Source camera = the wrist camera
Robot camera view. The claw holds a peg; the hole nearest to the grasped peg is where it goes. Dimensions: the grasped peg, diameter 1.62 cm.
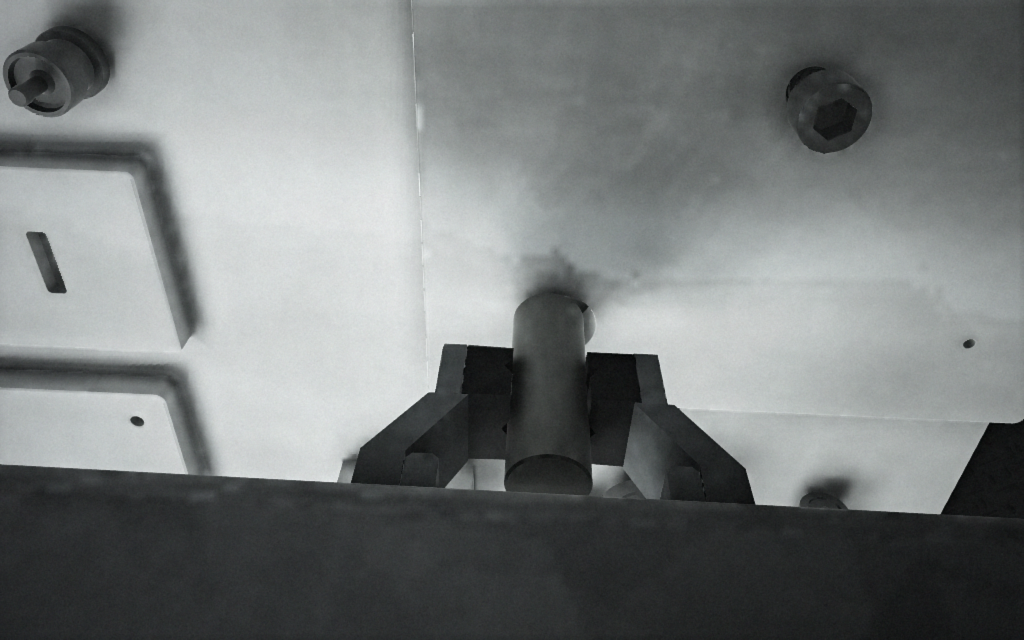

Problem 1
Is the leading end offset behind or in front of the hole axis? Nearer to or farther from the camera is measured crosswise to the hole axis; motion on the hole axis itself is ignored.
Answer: in front
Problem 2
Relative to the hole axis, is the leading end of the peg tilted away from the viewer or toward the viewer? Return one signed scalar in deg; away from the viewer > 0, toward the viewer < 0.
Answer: -2
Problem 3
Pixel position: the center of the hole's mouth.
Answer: [560, 325]
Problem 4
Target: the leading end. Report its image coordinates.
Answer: [548, 320]
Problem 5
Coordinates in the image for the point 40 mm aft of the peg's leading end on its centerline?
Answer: [548, 449]
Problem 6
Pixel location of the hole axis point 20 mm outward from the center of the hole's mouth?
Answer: [561, 380]
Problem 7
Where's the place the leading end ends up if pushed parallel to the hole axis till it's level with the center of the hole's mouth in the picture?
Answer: [548, 314]
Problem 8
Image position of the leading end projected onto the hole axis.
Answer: [560, 331]
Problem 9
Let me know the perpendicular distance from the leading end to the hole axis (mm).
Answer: 4.3 mm
